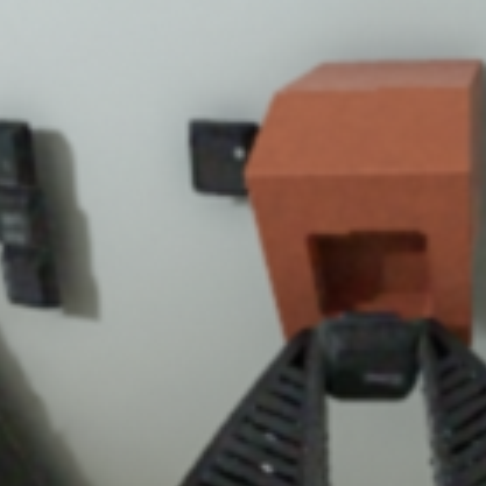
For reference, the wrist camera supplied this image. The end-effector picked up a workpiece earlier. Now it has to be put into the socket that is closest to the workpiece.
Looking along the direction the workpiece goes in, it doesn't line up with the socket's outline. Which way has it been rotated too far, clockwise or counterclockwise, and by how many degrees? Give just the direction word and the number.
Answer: clockwise 10
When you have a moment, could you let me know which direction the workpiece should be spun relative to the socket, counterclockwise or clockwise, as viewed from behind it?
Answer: Counterclockwise
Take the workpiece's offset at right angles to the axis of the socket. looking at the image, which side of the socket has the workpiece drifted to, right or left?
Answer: right
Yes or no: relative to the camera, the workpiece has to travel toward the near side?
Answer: Yes
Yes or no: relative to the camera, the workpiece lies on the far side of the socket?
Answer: Yes
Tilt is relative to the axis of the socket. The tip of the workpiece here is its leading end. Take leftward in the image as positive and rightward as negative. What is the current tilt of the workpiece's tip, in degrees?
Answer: 8°
